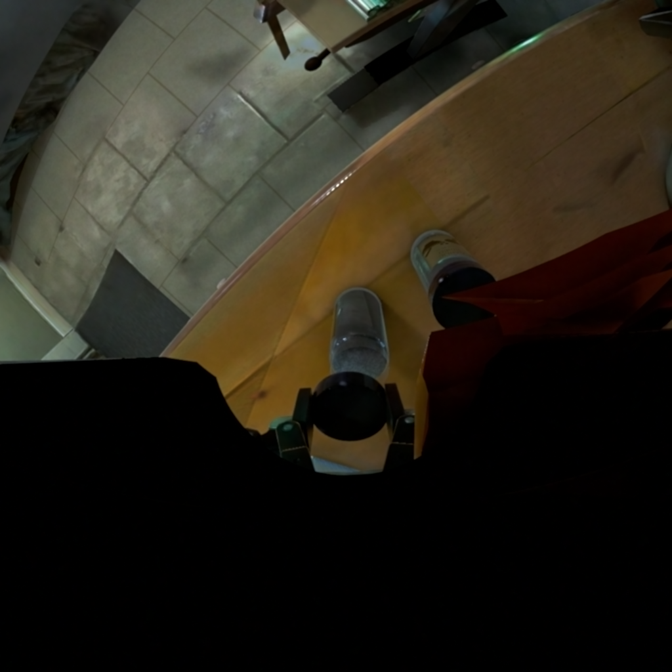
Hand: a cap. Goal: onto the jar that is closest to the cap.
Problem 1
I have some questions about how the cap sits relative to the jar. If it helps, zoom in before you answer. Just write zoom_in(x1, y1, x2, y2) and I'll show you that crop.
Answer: zoom_in(290, 320, 450, 480)
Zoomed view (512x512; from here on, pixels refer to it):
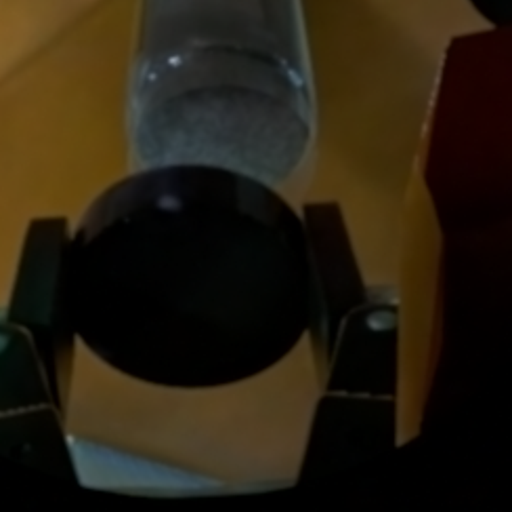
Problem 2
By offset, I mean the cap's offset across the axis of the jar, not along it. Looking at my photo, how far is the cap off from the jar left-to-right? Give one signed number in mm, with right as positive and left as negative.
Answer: -6 mm
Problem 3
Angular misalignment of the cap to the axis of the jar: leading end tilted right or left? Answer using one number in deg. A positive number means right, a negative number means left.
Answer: 1
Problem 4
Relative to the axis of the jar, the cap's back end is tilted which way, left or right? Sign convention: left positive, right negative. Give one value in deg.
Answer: 1
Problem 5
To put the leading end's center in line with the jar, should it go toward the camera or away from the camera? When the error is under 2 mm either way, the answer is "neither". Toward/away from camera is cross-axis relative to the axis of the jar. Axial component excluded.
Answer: neither
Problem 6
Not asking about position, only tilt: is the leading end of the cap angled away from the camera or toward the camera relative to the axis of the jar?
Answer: Away
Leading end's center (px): (190, 259)
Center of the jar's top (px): (221, 138)
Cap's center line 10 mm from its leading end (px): (189, 296)
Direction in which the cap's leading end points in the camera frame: [0.05, -0.50, 0.87]
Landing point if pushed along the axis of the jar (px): (191, 136)
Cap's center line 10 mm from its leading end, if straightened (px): (189, 298)
